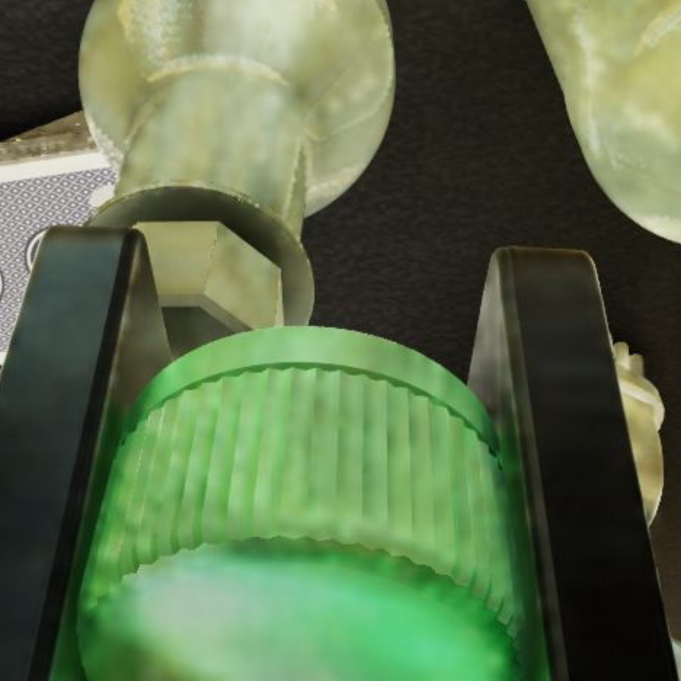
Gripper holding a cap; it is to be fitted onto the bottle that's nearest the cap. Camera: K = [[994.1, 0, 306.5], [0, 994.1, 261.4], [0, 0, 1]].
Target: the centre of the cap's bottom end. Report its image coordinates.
[310, 469]
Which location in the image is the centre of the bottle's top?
[171, 377]
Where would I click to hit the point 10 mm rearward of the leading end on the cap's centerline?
[302, 594]
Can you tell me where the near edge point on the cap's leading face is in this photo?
[342, 327]
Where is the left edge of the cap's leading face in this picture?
[121, 442]
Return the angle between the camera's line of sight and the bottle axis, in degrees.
42
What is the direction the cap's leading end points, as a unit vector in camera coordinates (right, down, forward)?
[0.05, -0.60, 0.80]
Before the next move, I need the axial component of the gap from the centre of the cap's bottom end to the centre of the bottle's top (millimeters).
22.5
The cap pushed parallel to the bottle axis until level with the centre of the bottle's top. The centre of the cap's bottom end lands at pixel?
[319, 279]
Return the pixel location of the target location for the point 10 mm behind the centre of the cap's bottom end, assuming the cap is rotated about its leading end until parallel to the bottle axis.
[304, 591]
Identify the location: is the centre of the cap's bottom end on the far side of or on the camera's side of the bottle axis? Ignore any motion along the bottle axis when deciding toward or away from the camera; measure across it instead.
camera's side
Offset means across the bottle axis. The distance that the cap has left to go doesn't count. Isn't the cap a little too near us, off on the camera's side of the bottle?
Yes
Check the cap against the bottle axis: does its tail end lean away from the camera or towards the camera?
away
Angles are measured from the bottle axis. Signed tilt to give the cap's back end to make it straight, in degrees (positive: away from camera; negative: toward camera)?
-2°
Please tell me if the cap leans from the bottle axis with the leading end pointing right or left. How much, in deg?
0 deg
